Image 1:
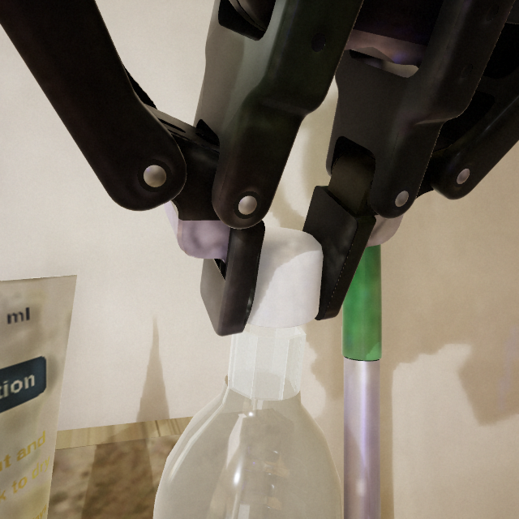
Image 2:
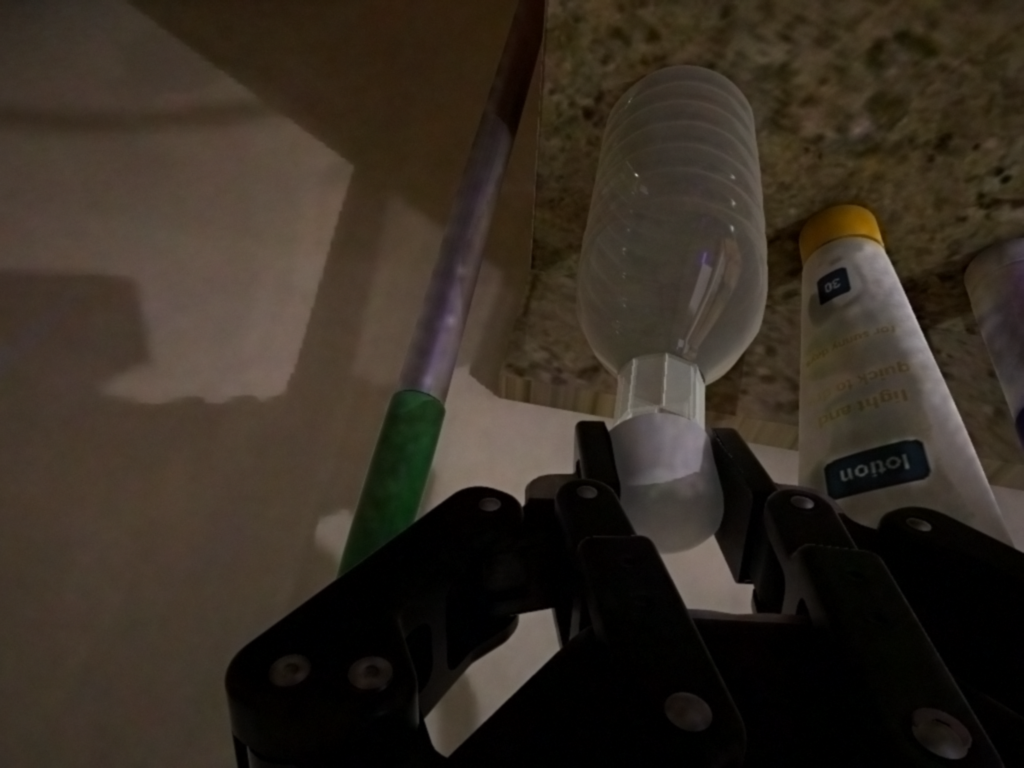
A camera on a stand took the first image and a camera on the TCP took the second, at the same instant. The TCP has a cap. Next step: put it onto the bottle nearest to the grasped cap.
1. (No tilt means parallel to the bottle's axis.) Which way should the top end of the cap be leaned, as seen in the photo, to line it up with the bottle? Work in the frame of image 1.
Right

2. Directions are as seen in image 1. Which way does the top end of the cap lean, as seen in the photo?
Left

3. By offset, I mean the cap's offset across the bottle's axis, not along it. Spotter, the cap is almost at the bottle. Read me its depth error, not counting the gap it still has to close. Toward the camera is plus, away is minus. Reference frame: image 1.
-0.7 mm

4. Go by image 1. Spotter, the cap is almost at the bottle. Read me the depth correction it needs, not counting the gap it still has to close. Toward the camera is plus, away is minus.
+0.7 mm

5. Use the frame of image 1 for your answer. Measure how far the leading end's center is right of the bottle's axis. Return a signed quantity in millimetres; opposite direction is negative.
0.1

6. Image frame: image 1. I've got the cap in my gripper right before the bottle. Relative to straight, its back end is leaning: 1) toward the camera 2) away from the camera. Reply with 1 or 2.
1

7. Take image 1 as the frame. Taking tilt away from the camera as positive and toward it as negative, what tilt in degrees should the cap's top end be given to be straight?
+13°

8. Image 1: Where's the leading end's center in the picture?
(271, 306)

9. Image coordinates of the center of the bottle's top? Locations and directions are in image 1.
(268, 327)

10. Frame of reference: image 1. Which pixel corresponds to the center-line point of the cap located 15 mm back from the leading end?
(274, 260)

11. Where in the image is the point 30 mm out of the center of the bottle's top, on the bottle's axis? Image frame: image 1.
(279, 230)

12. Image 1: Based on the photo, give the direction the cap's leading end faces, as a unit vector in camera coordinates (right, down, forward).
[-0.05, 0.95, 0.31]

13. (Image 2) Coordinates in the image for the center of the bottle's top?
(657, 433)

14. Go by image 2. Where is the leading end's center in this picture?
(654, 454)

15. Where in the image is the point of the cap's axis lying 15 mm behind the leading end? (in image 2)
(661, 499)

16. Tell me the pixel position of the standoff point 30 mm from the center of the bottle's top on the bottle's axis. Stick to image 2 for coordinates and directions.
(650, 535)

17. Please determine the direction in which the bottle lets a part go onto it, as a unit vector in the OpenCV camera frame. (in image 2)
[0.20, -0.74, 0.65]

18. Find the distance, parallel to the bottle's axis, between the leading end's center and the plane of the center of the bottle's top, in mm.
6.5 mm

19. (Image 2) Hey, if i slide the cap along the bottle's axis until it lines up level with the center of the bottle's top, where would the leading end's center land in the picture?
(655, 434)

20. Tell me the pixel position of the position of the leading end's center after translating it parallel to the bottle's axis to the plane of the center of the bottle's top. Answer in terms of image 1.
(269, 326)

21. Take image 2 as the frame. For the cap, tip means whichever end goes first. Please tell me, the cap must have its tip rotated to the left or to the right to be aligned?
To the right.

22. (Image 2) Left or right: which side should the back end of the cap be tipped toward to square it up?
Left
